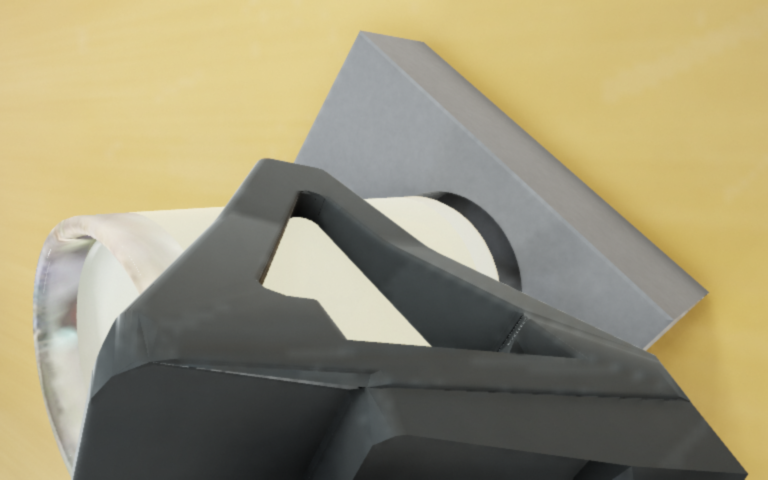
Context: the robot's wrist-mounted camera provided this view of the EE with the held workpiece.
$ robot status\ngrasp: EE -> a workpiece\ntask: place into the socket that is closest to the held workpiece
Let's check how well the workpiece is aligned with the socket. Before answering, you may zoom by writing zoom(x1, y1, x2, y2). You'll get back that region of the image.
zoom(210, 120, 570, 480)
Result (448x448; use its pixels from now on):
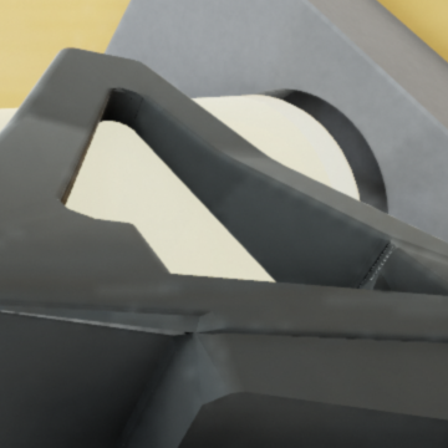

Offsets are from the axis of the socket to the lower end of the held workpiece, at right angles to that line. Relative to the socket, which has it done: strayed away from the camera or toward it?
toward

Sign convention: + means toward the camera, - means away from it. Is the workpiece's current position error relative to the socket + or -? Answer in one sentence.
The error is +.

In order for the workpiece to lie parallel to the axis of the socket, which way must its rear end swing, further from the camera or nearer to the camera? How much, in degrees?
nearer, 2.7°

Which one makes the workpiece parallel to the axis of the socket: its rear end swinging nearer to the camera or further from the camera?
nearer
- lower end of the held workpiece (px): (269, 206)
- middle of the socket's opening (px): (285, 201)
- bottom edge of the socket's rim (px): (320, 310)
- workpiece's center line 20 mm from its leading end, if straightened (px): (208, 226)
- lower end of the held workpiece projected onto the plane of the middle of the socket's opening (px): (295, 198)
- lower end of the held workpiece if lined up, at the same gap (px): (259, 209)
